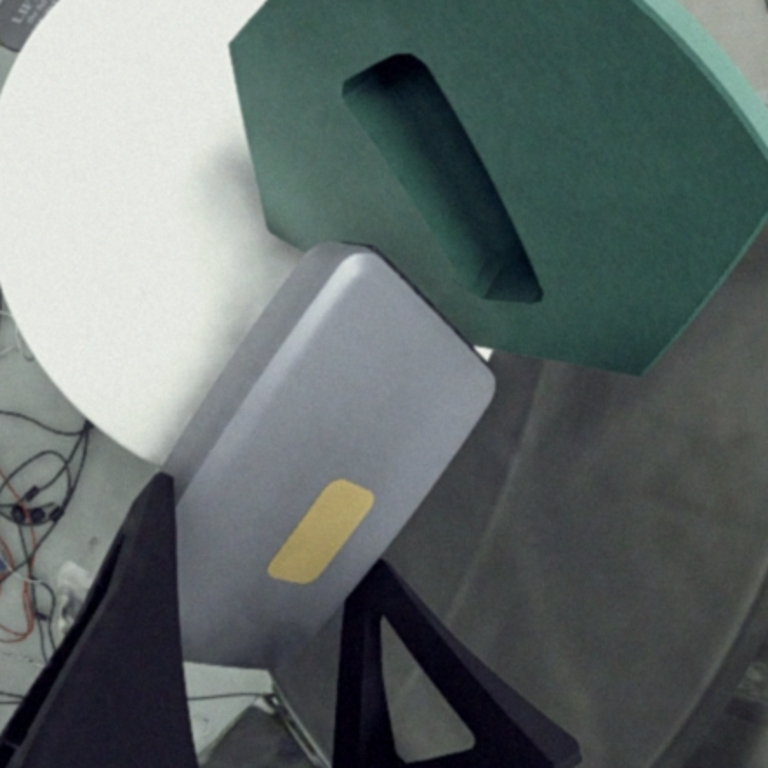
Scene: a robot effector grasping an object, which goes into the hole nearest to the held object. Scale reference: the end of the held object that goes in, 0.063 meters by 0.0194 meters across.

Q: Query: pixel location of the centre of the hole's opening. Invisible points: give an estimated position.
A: (452, 197)

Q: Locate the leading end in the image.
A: (427, 309)

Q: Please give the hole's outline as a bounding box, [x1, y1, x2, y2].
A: [333, 44, 548, 305]

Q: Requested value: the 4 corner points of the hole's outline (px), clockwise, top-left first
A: (333, 87), (413, 44), (548, 305), (472, 298)

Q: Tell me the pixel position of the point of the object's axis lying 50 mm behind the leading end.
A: (311, 475)

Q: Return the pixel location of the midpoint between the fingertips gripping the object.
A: (275, 537)

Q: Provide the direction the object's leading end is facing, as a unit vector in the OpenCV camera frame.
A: [0.57, -0.82, 0.07]

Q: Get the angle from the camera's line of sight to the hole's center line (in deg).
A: 48°

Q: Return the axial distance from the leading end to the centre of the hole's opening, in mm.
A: 16 mm

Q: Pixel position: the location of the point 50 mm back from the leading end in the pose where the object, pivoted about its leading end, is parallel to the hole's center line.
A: (307, 482)

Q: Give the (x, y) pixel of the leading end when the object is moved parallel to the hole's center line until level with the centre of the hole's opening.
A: (457, 264)

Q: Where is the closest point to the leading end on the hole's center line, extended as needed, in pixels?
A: (415, 244)

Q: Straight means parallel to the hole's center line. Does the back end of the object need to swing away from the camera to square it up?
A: No

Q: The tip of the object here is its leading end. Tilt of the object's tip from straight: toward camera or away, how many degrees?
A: Toward, 14°

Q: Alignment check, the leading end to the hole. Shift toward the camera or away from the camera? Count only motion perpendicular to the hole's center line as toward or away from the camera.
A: toward

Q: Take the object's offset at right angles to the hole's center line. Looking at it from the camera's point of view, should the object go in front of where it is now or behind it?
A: front

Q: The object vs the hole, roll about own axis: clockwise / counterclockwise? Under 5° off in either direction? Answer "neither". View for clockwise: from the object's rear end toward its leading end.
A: neither
